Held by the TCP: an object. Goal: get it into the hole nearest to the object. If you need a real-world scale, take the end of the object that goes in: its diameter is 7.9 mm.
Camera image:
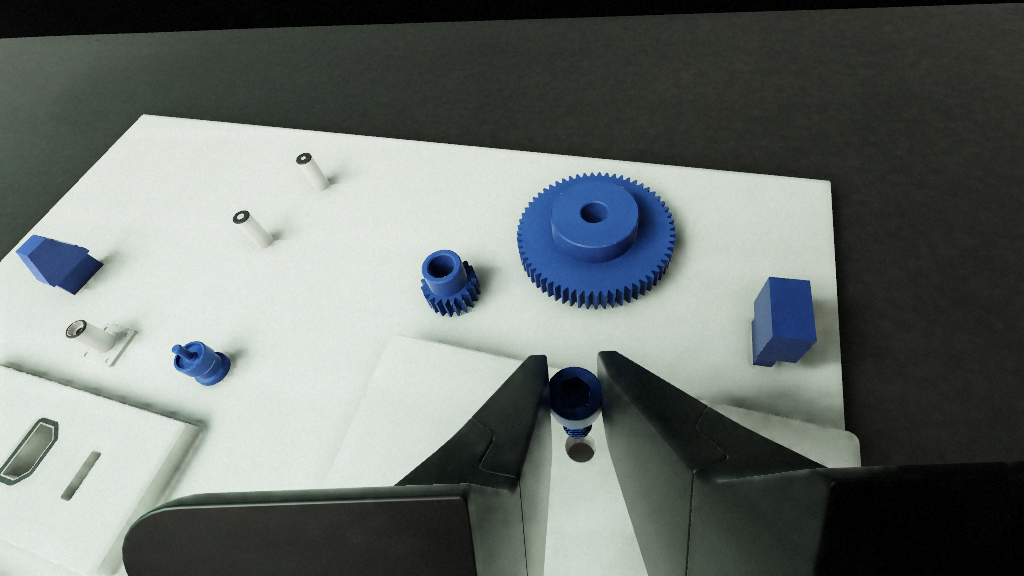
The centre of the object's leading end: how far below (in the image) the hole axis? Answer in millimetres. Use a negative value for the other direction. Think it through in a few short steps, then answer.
Lower end at (577, 423), hole at (580, 446)
Gap along the axis ≈ 18.7 mm
Pushed straight in, it lands at (578, 440)
Its miss has a component of 5.8 px up in the image
Scale that way ≈ 3.39 px/mm
Offset = 5.8 / 3.39 = 1.7 mm
Answer: -1.7
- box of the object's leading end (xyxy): [562, 409, 592, 438]
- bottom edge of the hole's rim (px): (581, 462)
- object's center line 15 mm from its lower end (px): (575, 408)
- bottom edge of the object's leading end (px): (578, 439)
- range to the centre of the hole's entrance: 15.2 cm
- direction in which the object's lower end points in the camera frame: [0.14, 0.49, 0.86]
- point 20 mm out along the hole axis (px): (579, 428)
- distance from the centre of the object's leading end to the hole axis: 1.8 mm
